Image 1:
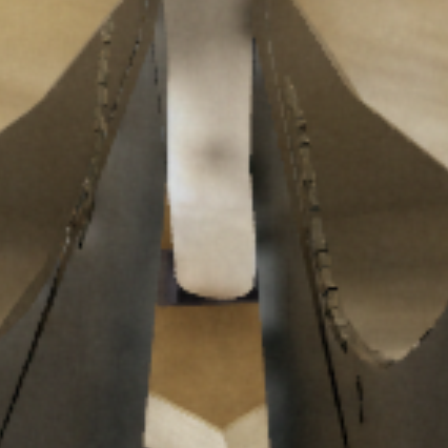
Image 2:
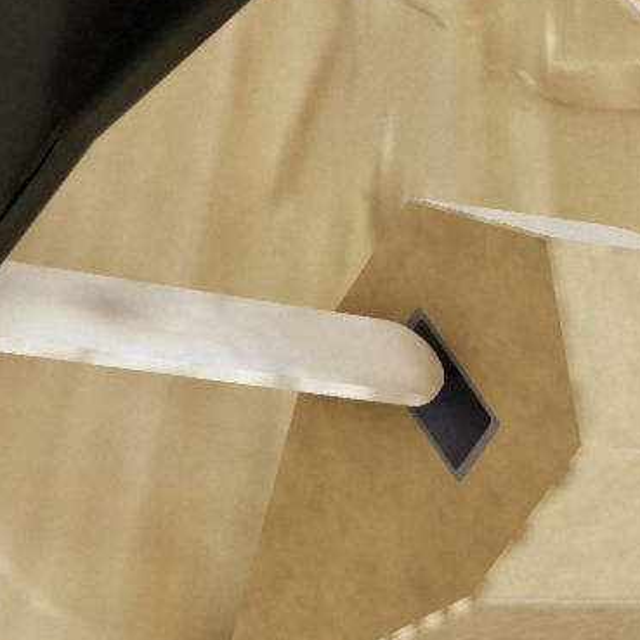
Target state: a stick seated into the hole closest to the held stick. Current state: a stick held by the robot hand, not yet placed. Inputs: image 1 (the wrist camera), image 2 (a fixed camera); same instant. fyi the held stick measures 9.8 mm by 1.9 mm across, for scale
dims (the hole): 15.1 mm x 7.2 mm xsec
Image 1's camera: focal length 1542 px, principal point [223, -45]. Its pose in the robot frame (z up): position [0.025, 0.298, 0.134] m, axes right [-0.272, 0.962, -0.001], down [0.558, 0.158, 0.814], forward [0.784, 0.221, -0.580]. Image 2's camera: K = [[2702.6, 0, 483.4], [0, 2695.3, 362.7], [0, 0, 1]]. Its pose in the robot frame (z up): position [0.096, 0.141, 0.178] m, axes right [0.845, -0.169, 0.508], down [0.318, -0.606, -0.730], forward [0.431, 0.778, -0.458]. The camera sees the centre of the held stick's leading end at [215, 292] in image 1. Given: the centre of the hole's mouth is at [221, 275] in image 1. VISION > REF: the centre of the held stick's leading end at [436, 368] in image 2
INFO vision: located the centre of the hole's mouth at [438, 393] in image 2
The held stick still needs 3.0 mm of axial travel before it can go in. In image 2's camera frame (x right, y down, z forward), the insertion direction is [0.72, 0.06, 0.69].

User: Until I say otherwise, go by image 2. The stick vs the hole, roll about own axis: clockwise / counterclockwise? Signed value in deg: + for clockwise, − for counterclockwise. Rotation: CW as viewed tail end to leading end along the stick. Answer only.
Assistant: 6
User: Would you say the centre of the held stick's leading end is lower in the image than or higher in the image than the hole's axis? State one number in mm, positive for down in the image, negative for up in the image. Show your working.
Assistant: Leading end at [436, 368], hole at [438, 393]
Gap along the axis ≈ 3.0 mm
Pushed straight in, it lands at [459, 370]
Its miss has a component of 25.3 px up in the image
Scale that way ≈ 10.05 px/mm
Offset = 25.3 / 10.05 = 2.5 mm
Answer: -2.5
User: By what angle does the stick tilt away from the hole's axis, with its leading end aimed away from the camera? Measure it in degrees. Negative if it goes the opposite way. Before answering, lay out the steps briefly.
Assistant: If it were straight, the stick would be seen about 47° from end-on
It's seen about 53° from end-on
Its tail end leans 53 - 47 = 6° farther from the camera, so its leading end points closer to the camera
Answer: -6
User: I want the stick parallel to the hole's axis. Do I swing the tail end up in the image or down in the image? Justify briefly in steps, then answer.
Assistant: Leading end at [436, 368]
30 mm back along its center line: [178, 330]
If it were straight, that would be at [194, 347]
The difference has a component of 15.6 px up in the image
At about 10.99 px/mm, that's 15.6 / 10.99 = 1.4 mm
Its tail end leans asin(1.4 / 30) = 3° that way, so its leading end points down in the image
Answer: down
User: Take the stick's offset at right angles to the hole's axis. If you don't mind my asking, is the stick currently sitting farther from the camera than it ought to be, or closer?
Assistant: closer
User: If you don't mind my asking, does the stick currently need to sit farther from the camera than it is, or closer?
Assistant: farther
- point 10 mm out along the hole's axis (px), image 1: [212, 243]
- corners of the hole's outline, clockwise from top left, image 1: [166, 252], [278, 247], [279, 298], [164, 303]
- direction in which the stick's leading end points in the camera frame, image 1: [0.01, 0.60, 0.80]
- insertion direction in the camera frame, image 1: [0.11, 0.58, 0.81]
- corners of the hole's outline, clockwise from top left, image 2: [421, 316], [493, 420], [456, 472], [386, 368]
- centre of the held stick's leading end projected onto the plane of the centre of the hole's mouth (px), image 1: [218, 301]
